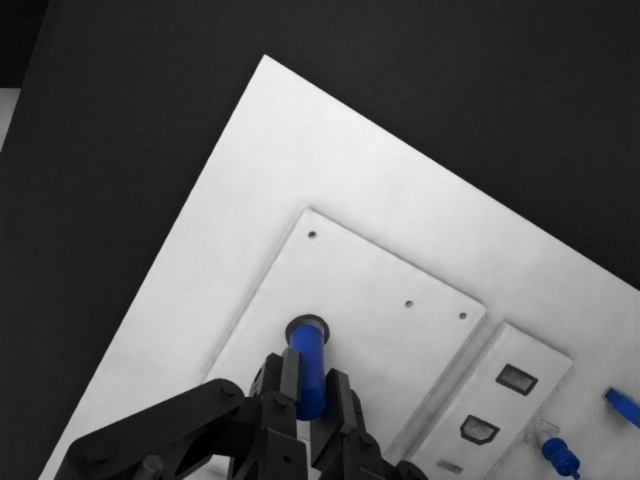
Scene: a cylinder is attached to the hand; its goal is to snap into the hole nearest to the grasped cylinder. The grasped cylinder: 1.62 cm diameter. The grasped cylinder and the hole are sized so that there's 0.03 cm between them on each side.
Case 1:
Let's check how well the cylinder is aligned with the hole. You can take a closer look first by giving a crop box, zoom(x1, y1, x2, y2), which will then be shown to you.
zoom(240, 300, 370, 430)
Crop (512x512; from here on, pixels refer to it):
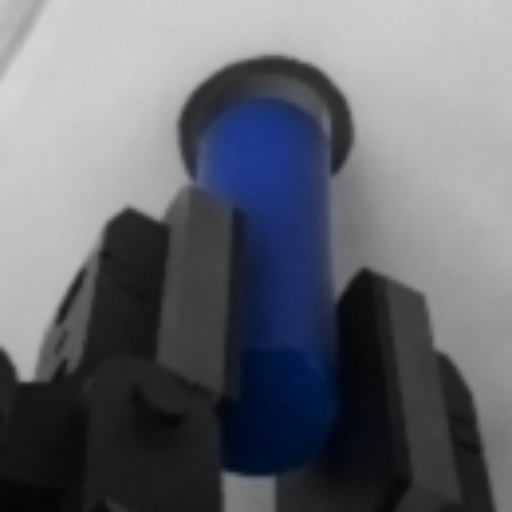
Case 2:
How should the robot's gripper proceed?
Swing the cylinder's tail end 7 degrees right, pivoting on its leading end. Then guide it straight in.
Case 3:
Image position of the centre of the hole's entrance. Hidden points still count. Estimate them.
[264, 135]
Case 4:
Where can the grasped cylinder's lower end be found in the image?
[264, 154]
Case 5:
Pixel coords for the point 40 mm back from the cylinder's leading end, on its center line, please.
[258, 356]
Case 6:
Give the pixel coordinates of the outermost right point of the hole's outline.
[331, 120]
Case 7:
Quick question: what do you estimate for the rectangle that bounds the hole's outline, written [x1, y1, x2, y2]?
[196, 73, 331, 195]
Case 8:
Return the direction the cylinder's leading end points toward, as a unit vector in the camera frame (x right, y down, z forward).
[-0.01, -0.33, 0.94]
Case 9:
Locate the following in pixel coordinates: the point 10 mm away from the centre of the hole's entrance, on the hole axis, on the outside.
[272, 175]
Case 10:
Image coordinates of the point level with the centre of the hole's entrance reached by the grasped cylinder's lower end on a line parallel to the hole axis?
[261, 138]
